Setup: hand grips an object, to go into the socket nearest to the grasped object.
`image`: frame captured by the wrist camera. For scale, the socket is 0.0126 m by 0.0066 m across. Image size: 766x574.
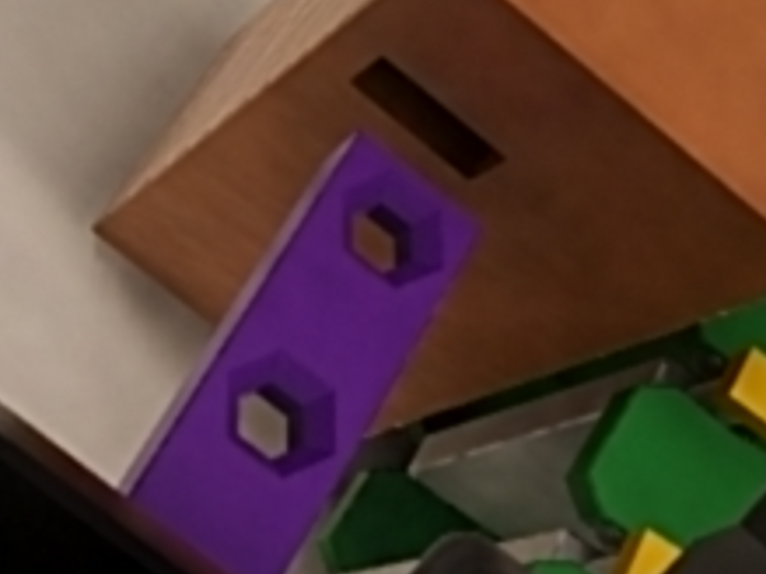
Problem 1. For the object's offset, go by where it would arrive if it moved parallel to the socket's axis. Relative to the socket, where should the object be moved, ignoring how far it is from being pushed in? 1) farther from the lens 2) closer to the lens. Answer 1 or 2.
1
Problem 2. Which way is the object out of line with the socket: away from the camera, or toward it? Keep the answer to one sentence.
It is out of line toward the camera.
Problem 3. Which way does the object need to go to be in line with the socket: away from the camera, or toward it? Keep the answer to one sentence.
It needs to go away from the camera.
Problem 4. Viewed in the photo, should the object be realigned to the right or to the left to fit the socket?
Left
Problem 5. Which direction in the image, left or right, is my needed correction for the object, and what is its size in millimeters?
Left, 2 mm
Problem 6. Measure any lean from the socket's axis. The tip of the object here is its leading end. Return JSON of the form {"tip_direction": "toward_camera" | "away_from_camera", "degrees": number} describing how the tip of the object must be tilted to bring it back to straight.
{"tip_direction": "toward_camera", "degrees": 10}
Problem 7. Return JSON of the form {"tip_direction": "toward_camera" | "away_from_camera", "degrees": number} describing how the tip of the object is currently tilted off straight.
{"tip_direction": "away_from_camera", "degrees": 10}
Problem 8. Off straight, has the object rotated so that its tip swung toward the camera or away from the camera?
Away from the camera
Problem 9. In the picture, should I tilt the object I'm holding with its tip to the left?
No
